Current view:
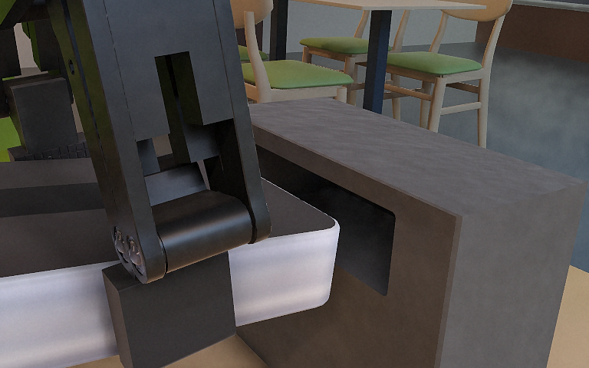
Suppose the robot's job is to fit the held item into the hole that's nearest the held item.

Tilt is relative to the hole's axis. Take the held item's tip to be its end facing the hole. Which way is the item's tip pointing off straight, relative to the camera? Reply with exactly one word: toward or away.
away
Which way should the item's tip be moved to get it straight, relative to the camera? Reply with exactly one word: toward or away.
toward
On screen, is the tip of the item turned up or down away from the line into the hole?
down
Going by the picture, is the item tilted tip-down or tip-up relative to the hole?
tip-down
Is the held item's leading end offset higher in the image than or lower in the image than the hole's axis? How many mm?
0.0 mm
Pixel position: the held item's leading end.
(271, 216)
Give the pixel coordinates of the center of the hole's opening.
(307, 208)
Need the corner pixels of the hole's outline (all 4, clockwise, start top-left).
(247, 139), (396, 213), (386, 298), (245, 204)
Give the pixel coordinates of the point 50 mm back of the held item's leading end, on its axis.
(59, 243)
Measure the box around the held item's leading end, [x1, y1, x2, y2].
[216, 153, 346, 297]
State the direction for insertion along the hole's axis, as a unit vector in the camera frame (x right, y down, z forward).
[0.83, -0.16, 0.54]
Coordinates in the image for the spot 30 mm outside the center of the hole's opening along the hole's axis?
(200, 232)
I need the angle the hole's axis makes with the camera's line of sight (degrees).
56 deg
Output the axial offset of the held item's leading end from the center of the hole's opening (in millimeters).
11.0 mm
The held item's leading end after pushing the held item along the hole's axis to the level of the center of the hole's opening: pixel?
(307, 208)
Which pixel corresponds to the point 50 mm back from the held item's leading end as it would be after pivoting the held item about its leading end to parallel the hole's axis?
(59, 263)
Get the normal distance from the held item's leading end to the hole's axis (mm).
0.1 mm
